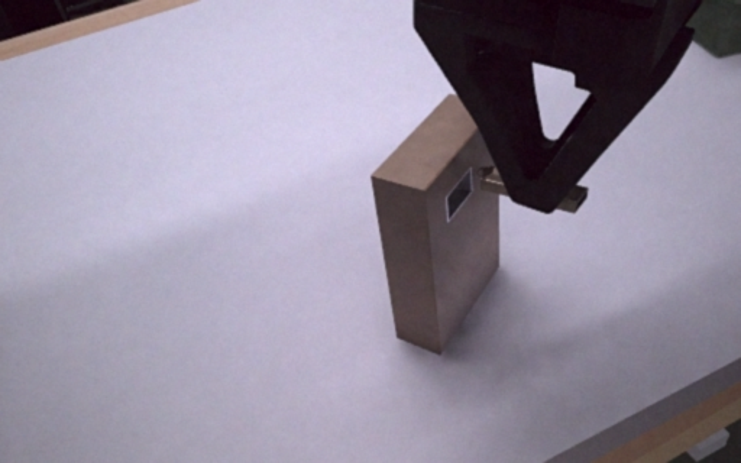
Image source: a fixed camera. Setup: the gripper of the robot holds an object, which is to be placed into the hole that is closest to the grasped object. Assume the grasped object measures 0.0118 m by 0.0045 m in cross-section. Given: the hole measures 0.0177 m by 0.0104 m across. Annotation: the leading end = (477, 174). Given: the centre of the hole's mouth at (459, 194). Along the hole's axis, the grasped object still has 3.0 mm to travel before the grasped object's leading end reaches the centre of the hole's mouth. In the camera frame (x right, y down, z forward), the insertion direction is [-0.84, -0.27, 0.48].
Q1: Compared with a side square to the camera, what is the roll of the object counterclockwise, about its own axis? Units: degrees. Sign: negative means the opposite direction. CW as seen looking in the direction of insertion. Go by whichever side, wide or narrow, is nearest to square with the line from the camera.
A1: 29.5
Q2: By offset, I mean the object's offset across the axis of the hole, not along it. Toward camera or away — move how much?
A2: 3.9 mm toward the camera.
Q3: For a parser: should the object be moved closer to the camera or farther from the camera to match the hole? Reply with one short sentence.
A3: It should be moved closer to the camera.
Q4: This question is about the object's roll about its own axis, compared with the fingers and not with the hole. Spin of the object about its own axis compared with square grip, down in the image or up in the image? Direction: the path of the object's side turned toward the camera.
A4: up
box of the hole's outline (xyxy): [447, 168, 471, 220]
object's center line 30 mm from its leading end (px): (559, 195)
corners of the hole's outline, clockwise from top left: (470, 168), (471, 191), (448, 220), (447, 197)
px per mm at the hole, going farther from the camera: 1.1
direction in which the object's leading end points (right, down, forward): [-0.83, -0.27, 0.49]
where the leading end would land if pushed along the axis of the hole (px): (469, 173)
